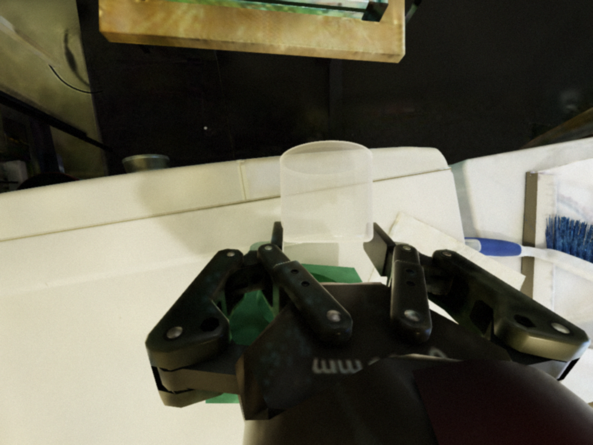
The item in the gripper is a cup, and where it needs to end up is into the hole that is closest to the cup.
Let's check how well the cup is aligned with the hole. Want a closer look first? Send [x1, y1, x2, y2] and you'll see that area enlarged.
[150, 130, 440, 420]
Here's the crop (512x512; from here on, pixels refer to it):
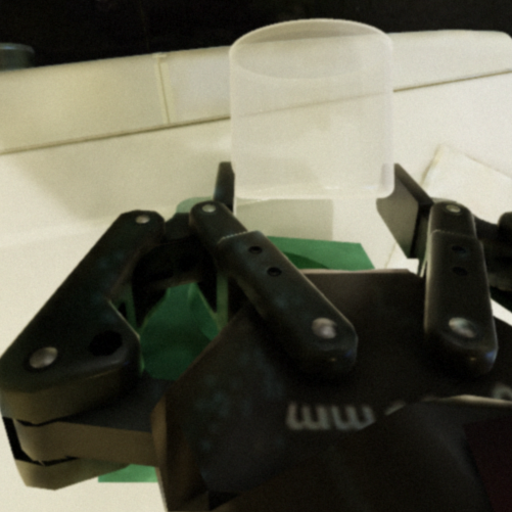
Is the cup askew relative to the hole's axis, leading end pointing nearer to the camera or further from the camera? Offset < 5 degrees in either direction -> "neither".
Nearer
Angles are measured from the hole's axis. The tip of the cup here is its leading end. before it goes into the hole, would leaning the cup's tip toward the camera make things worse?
yes
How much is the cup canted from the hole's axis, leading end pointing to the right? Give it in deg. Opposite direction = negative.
11
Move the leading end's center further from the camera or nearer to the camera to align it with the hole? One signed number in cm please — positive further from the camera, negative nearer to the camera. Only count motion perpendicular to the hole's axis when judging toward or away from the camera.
-1.82
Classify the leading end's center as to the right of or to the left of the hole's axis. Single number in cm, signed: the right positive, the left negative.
0.55
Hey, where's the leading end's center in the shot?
(311, 198)
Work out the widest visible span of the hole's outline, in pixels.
183 px
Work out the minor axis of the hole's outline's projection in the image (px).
116 px
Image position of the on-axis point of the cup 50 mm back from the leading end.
(309, 73)
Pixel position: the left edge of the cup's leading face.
(235, 198)
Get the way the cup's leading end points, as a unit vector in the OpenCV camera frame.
[0.00, 0.99, -0.10]
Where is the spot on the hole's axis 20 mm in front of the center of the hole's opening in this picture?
(286, 252)
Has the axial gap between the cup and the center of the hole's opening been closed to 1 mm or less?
No
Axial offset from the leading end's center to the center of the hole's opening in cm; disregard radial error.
3.50 cm
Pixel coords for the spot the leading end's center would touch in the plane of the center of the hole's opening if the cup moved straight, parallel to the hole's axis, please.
(296, 274)
